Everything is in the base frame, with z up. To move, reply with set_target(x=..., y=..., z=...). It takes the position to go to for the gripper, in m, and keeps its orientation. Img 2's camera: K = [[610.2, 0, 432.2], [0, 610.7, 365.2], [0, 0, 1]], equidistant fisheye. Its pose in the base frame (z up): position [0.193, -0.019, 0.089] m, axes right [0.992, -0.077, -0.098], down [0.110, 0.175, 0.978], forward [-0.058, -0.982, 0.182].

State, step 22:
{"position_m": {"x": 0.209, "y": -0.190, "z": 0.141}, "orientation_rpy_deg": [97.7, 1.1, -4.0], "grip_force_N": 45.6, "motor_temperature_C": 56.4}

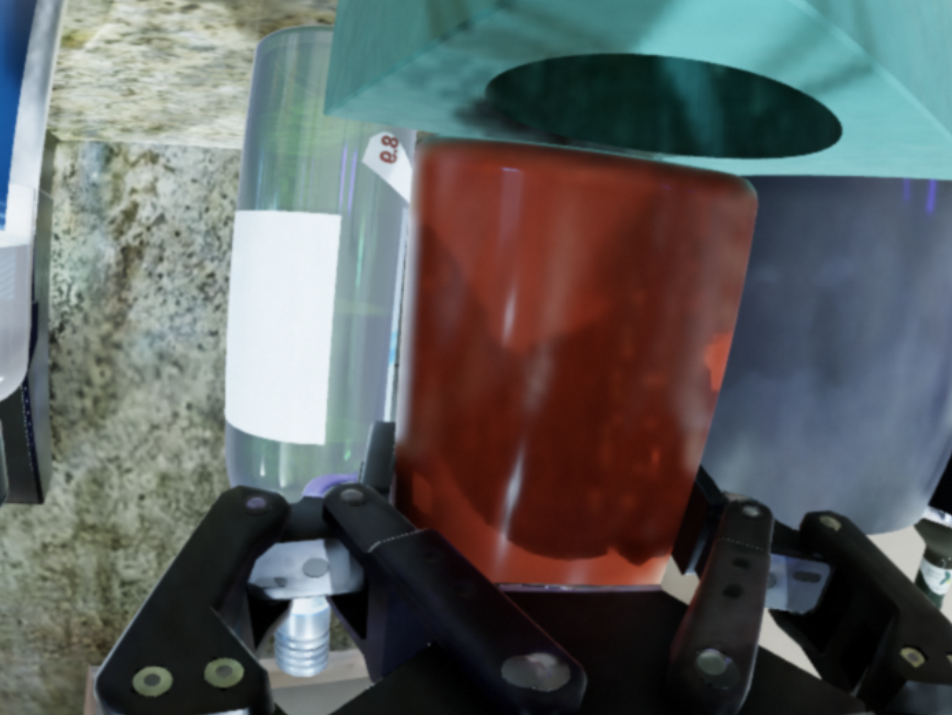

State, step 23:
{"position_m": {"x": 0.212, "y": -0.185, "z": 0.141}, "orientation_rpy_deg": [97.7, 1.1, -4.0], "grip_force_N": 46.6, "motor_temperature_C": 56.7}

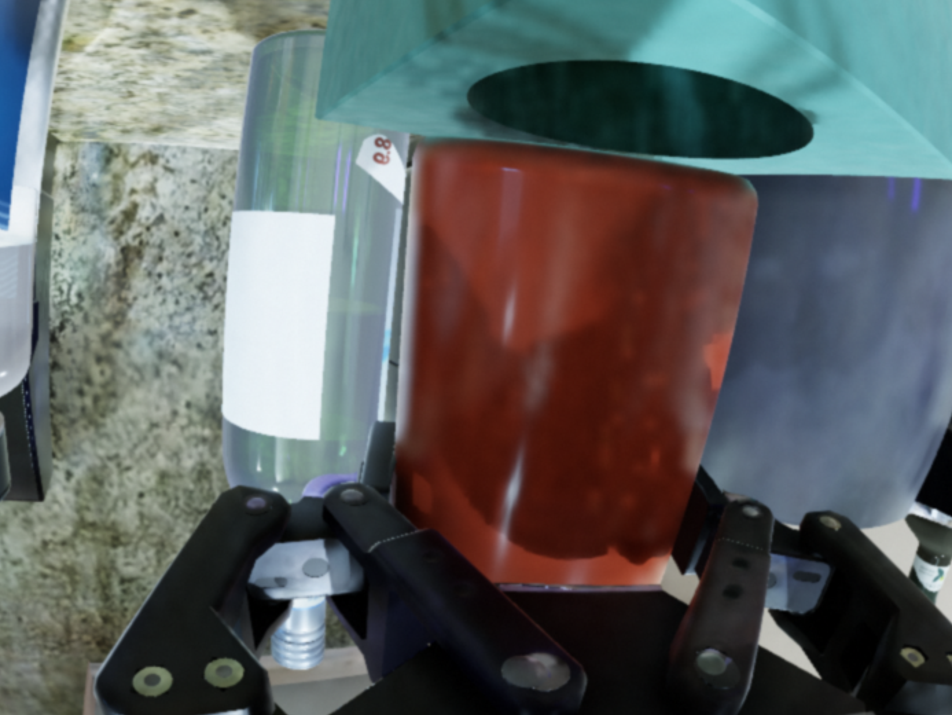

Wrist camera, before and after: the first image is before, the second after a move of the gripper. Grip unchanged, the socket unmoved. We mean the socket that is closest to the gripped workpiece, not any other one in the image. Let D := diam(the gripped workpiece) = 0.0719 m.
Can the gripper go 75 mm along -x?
set_target(x=0.137, y=-0.185, z=0.141)
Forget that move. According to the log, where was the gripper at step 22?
{"x": 0.209, "y": -0.190, "z": 0.141}
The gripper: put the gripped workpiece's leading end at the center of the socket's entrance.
set_target(x=0.222, y=-0.184, z=0.133)
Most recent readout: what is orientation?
[97.7, 1.1, -4.0]
